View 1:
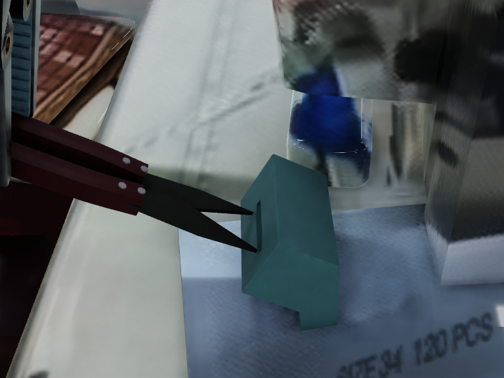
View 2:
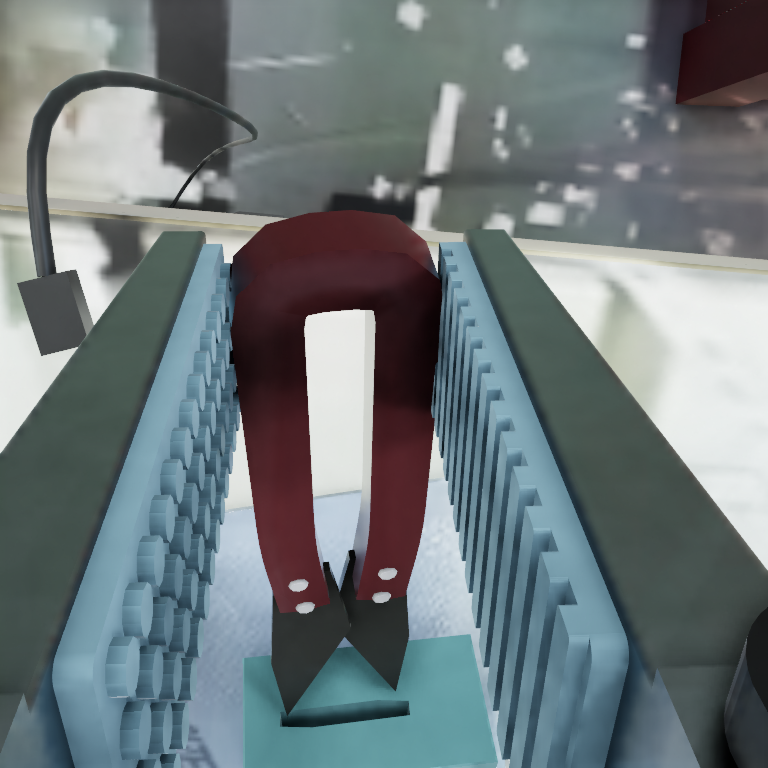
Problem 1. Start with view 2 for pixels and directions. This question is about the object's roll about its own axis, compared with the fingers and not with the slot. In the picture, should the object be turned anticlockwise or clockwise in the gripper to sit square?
clockwise
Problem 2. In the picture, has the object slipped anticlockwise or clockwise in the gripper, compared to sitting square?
anticlockwise
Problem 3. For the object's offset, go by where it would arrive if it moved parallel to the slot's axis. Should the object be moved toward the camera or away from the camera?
toward the camera
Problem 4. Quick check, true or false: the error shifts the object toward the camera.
False
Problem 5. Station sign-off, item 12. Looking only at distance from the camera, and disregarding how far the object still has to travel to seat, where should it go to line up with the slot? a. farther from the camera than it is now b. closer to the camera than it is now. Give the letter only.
b
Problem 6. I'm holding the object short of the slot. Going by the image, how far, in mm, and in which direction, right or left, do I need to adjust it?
1 mm, right
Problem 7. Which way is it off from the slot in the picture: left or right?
Left
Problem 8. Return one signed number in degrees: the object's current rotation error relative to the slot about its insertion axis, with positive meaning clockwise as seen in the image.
-7
